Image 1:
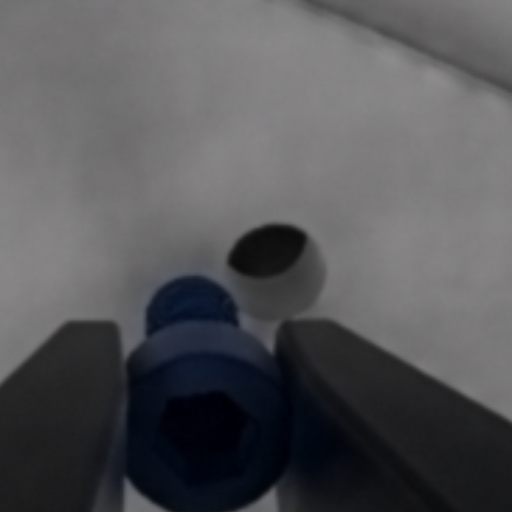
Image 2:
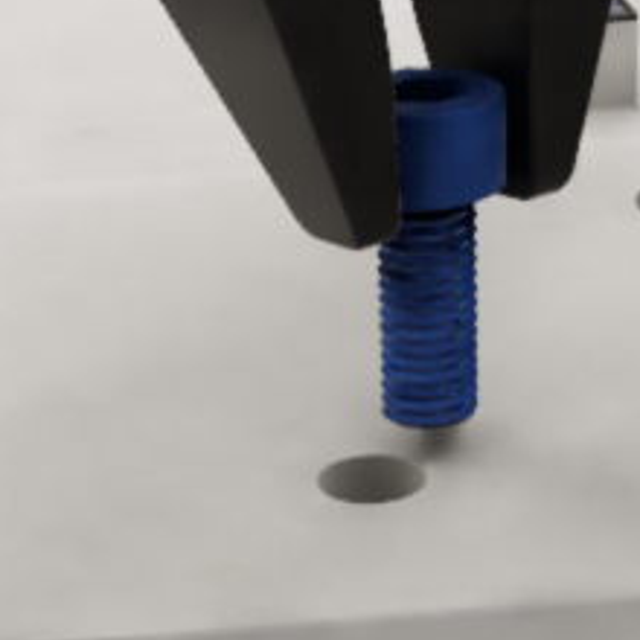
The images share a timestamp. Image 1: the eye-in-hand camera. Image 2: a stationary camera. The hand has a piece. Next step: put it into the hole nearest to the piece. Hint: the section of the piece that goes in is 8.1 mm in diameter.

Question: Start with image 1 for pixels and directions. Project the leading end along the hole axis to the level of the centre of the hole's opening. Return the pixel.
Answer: (189, 308)

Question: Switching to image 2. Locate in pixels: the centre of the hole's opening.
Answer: (372, 477)

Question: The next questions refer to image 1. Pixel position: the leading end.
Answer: (190, 318)

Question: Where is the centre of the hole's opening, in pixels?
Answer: (275, 273)

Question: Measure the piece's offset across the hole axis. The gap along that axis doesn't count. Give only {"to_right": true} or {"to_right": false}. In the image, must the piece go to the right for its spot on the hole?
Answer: {"to_right": true}

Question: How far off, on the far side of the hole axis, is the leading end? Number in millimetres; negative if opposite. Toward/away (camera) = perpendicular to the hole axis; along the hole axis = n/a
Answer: 1.4

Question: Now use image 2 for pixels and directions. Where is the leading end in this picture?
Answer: (429, 411)

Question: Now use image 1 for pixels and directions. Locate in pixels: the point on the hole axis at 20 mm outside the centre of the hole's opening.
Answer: (300, 344)

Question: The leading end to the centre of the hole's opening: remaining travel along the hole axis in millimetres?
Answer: 2.8 mm

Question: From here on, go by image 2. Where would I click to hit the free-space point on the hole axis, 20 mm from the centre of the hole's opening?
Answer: (364, 252)

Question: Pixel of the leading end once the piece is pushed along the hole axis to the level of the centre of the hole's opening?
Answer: (430, 441)
